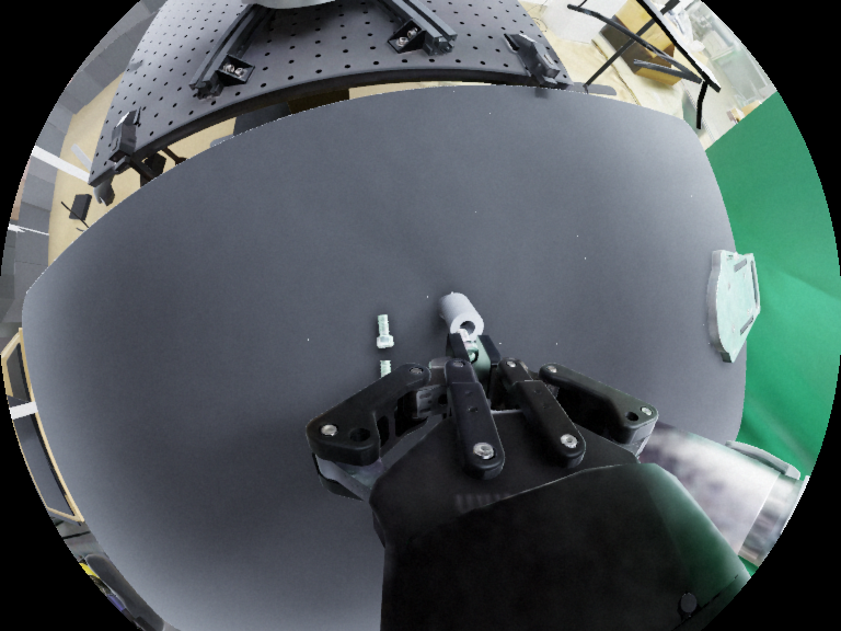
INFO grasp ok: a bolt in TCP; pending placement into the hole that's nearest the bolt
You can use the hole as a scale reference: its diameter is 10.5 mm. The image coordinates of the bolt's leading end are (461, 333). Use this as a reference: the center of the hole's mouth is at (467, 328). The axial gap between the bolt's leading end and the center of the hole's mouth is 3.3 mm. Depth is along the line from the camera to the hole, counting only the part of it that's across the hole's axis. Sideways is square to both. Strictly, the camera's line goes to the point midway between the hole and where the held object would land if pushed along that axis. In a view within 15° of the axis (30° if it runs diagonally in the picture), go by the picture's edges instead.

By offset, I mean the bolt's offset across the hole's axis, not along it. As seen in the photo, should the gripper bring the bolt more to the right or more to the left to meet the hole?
It should bring it more to the right.
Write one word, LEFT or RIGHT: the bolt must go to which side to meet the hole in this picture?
RIGHT
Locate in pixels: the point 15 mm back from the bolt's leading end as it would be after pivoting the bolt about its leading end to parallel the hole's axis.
(467, 345)
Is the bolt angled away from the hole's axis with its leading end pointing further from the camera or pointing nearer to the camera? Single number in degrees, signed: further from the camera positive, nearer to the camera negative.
-4.5
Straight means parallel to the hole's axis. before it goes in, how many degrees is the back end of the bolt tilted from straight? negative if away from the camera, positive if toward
-4.5°
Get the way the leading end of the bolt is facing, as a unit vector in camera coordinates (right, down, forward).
[-0.08, -0.49, 0.87]
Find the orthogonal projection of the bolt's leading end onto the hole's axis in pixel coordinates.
(468, 330)
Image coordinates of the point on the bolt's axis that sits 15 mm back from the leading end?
(466, 347)
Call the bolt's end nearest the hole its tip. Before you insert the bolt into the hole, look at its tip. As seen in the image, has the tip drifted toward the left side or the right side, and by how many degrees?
The right side, 3.9 degrees
